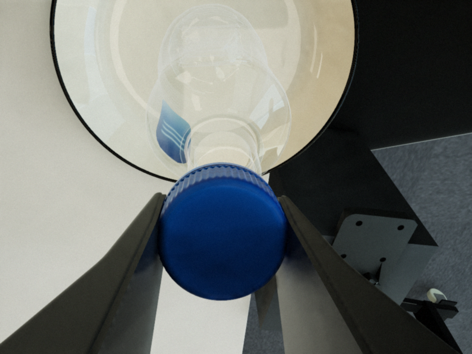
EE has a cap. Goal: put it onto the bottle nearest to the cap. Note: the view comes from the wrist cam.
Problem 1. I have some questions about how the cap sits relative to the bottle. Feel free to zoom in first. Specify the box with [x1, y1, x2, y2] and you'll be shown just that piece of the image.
[40, 40, 320, 320]
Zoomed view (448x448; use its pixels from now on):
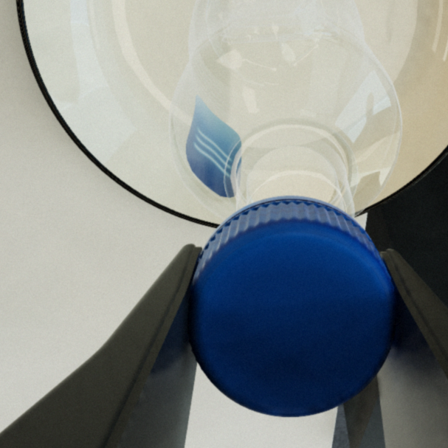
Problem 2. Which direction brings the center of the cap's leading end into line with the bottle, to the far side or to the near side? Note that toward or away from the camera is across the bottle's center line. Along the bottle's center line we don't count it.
far side
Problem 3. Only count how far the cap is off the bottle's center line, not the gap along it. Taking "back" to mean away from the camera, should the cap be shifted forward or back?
back
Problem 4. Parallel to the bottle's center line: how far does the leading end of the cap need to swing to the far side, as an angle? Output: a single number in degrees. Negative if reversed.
-21
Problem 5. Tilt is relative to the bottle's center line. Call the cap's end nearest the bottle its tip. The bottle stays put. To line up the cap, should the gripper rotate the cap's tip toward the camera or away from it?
Rotate the tip 21° toward the camera.
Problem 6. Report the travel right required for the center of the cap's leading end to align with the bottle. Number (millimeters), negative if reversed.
+2.5
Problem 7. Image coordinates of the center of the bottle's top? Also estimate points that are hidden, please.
[295, 217]
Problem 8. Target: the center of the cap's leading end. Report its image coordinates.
[289, 287]
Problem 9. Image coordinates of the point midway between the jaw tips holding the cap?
[285, 259]
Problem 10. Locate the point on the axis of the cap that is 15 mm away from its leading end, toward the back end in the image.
[293, 322]
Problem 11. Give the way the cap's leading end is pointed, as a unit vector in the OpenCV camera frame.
[-0.07, -0.24, 0.97]
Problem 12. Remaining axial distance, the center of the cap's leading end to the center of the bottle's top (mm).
34.9 mm
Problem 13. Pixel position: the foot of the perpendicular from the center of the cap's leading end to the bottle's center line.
[307, 327]
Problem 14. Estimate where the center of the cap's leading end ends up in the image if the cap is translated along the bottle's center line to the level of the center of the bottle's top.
[280, 181]
